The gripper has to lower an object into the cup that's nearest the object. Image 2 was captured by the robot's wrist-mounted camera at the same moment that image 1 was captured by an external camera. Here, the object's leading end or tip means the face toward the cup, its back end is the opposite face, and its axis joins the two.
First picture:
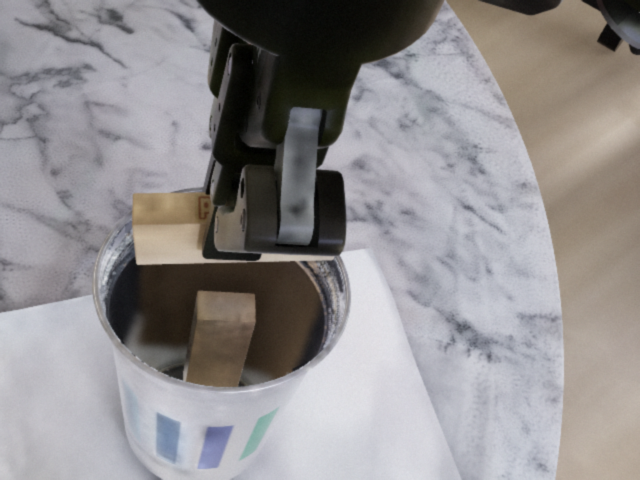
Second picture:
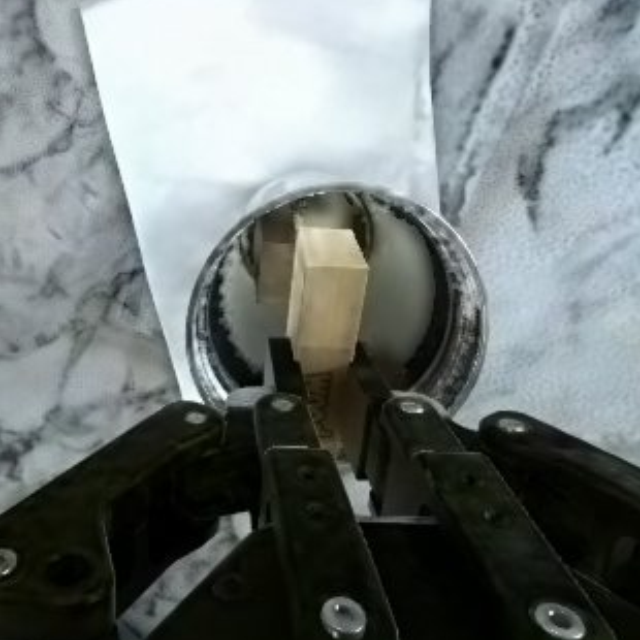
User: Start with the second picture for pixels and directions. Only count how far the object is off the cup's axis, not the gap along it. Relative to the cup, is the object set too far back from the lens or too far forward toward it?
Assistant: Too far forward toward the lens, 5.5 mm.

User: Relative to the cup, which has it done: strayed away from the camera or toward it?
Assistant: toward

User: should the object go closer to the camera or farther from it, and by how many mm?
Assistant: farther from the camera, 5.5 mm

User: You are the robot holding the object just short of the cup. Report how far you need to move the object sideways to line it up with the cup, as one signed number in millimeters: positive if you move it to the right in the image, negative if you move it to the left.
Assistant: +7.8 mm

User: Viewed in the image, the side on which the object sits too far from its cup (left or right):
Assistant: Left

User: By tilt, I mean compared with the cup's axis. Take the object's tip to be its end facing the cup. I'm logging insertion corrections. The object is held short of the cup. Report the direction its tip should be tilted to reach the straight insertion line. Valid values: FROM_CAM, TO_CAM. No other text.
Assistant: FROM_CAM

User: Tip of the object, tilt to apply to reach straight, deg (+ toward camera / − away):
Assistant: -6°

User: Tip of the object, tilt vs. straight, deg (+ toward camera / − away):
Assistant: 6°
